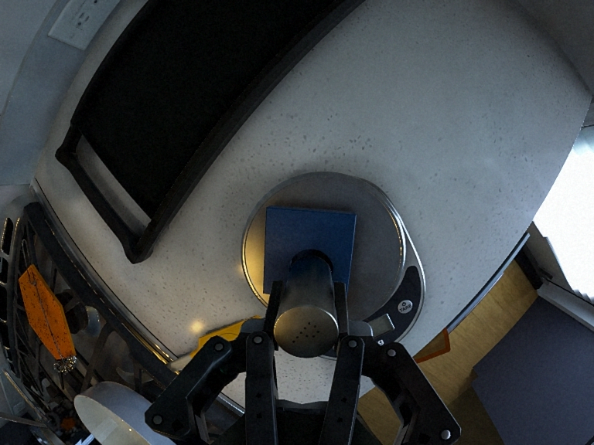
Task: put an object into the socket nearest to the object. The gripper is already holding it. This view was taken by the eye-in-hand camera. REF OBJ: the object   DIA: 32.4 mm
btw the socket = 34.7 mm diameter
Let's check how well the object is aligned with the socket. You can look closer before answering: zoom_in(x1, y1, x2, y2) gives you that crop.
zoom_in(240, 210, 390, 360)
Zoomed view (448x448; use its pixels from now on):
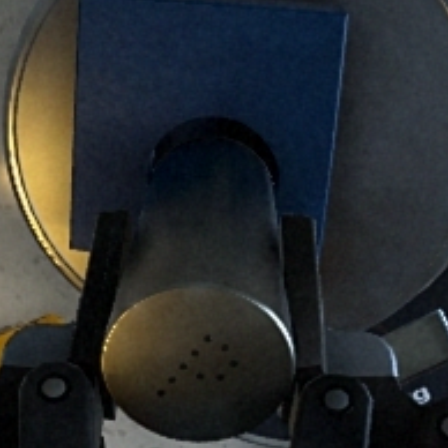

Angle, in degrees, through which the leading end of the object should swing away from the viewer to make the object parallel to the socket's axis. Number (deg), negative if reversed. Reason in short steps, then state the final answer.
Leading end at (210, 195)
50 mm back along its center line: (204, 283)
If it were straight, that would be at (189, 280)
The difference has a component of 0.0 px toward the viewer
At about 4.48 px/mm, that's 0.0 / 4.48 = 0.0 mm
Its rear end leans asin(0.0 / 50) = 0° that way
Answer: 0

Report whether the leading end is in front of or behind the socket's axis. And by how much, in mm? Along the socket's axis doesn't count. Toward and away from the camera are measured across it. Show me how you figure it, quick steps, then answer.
Leading end at (210, 195), socket at (212, 180)
Gap along the axis ≈ 4.5 mm
Pushed straight in, it lands at (212, 189)
Its miss has a component of 8.9 px away from the viewer
Scale that way ≈ 3.59 px/mm
Offset = 8.9 / 3.59 = 2.5 mm
Answer: behind, 2.5 mm

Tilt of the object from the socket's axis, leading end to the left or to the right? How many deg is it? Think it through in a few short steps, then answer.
Leading end at (210, 195)
50 mm back along its center line: (204, 283)
If it were straight, that would be at (189, 280)
The difference has a component of 15.0 px to the right
At about 5.07 px/mm, that's 15.0 / 5.07 = 3.0 mm
Its rear end leans asin(3.0 / 50) = 3° that way, so its leading end points to the left
Answer: left, 3°

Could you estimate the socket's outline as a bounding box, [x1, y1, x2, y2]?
[146, 116, 278, 241]

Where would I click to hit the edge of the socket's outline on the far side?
(197, 239)

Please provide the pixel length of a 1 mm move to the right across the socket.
3.8

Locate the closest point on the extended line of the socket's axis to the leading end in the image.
(210, 186)
